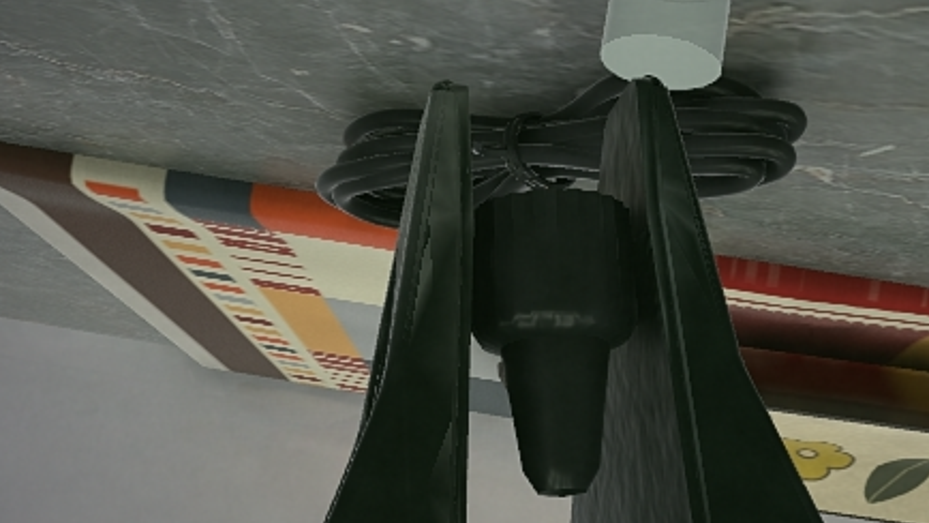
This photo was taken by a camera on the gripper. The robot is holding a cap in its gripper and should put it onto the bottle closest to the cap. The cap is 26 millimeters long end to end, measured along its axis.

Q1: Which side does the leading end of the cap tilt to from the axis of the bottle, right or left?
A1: left
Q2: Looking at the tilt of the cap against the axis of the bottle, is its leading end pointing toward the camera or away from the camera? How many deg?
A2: away, 2.2 degrees
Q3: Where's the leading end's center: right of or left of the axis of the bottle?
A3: left
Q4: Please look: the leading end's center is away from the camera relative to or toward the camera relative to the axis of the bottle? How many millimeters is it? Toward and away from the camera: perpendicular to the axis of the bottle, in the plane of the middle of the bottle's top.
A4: away, 3 mm
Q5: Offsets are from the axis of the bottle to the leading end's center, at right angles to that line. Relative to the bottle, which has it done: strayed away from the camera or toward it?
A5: away
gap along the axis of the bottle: 16 mm
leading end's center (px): (548, 216)
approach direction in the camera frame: [0.15, -0.93, 0.33]
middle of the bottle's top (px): (660, 63)
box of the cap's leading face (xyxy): [466, 187, 629, 243]
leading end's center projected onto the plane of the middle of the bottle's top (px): (575, 64)
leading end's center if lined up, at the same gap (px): (637, 219)
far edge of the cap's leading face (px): (547, 243)
